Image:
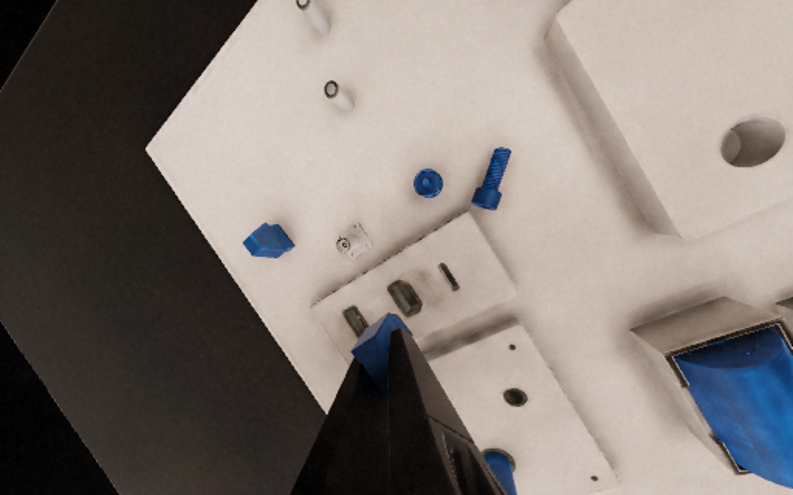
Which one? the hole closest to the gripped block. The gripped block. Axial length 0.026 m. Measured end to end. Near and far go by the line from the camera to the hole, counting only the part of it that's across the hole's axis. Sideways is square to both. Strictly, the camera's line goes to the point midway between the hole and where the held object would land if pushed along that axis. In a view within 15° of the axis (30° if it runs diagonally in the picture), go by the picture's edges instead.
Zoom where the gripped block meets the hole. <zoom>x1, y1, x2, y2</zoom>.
<zoom>330, 240, 490, 400</zoom>
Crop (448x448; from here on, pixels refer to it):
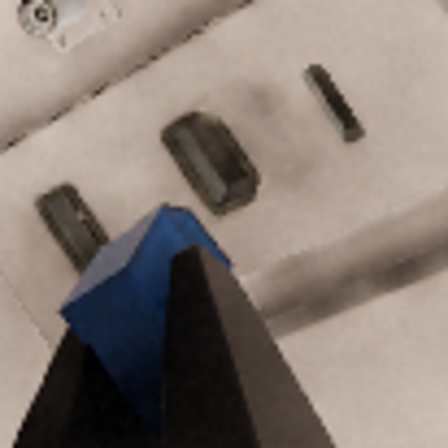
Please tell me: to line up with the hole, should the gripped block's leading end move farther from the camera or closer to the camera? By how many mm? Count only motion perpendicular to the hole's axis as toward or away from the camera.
Closer, 0.3 mm
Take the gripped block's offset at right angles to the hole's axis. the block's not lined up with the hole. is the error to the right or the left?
to the right
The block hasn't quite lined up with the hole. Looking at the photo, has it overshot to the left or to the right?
It has overshot to the right.
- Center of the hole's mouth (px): [213, 161]
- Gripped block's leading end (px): [190, 249]
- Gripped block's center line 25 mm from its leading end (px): [143, 353]
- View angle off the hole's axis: 26.4 degrees
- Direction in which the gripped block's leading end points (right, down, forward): [0.24, -0.18, 0.95]
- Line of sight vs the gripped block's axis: 32.7 degrees
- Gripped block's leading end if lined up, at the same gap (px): [176, 240]
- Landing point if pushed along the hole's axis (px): [225, 168]
